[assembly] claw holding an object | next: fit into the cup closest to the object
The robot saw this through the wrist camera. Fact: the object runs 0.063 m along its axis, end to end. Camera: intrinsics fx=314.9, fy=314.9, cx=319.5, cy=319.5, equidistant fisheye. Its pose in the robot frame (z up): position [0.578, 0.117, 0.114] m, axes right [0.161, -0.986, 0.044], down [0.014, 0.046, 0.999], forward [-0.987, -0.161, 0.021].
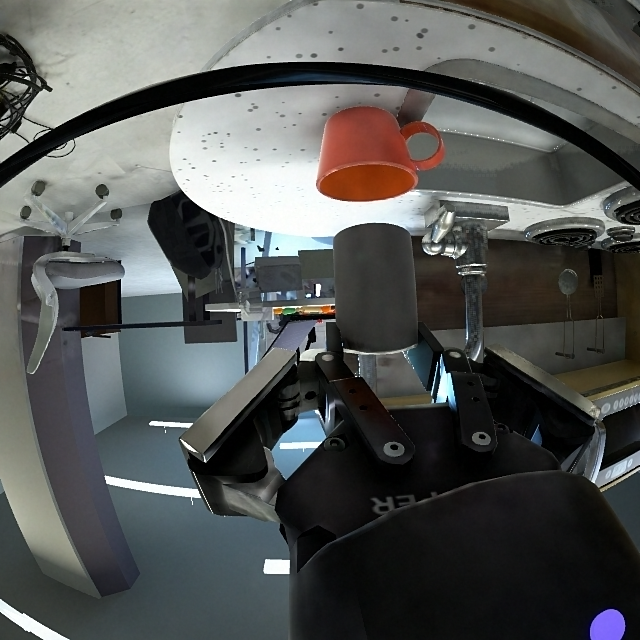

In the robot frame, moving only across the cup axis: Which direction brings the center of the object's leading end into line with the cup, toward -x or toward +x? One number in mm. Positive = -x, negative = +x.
-0.6
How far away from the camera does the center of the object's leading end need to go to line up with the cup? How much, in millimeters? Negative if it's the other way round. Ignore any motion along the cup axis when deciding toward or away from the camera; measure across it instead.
-0.7
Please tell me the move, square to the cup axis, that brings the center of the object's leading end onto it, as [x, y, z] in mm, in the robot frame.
[0.6, 0.3, 0.0]
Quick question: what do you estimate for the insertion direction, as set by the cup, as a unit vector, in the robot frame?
[0.00, 0.00, -1.00]
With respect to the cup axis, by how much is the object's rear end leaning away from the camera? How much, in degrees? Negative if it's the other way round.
-10
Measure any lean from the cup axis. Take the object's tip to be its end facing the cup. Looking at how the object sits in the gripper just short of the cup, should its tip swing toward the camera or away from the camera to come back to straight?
Its tip should swing 10° toward the camera.
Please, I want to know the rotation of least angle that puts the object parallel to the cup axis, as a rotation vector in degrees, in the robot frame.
[3, -9, 0]
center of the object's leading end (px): [371, 238]
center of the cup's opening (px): [367, 185]
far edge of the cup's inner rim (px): [368, 201]
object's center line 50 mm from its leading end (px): [377, 329]
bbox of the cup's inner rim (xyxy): [320, 164, 414, 201]
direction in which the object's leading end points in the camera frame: [-0.02, -0.99, 0.15]
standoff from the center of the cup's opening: 31.9 mm
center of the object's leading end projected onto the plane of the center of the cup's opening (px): [367, 185]
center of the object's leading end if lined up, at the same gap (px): [371, 238]
